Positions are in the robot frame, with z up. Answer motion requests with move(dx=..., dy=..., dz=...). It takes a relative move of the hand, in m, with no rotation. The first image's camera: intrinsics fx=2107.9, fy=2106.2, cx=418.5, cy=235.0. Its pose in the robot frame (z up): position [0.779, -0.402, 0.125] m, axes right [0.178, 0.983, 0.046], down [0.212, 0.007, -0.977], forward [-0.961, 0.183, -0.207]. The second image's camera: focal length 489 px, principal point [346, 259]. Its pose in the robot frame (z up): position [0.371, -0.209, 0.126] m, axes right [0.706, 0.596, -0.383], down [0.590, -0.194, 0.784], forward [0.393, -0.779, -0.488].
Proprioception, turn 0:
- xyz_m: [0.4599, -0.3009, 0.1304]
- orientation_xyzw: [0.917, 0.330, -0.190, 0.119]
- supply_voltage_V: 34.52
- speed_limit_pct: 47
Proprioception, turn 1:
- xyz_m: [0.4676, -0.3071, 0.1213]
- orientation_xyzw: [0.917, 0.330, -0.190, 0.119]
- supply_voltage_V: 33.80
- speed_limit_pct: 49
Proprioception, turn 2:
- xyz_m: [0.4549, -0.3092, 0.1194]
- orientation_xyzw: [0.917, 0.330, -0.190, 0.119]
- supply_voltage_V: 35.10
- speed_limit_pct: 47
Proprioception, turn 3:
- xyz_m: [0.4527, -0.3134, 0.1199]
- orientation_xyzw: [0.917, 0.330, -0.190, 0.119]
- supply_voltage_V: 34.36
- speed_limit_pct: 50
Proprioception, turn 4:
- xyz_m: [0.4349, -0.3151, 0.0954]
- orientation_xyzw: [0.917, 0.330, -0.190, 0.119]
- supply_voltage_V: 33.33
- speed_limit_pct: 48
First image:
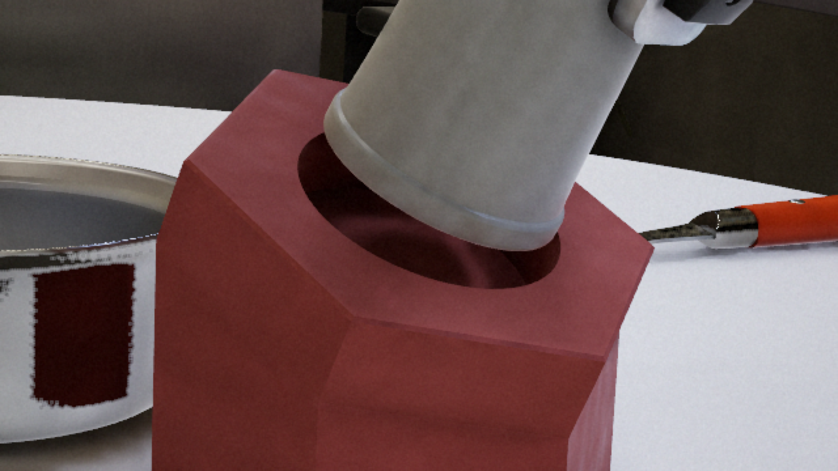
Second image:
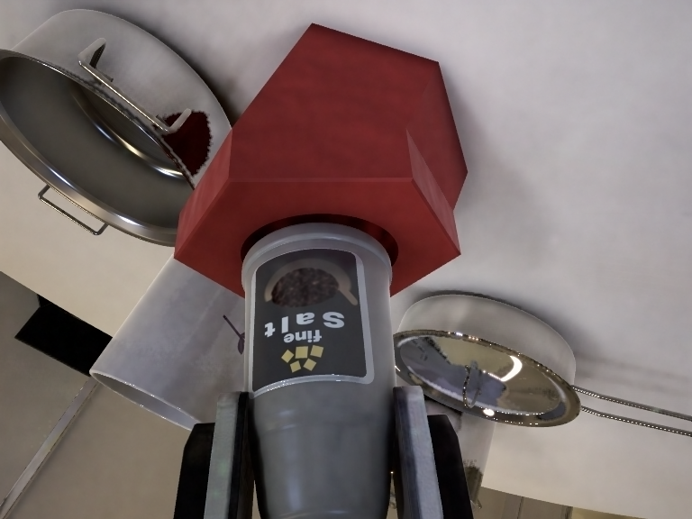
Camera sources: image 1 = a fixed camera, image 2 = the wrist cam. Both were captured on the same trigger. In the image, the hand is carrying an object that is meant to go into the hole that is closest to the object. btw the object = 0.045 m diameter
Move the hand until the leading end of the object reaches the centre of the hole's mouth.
move(dx=-0.0005, dy=-0.0009, dz=-0.0044)
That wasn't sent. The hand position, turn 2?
[0.4549, -0.3092, 0.1194]
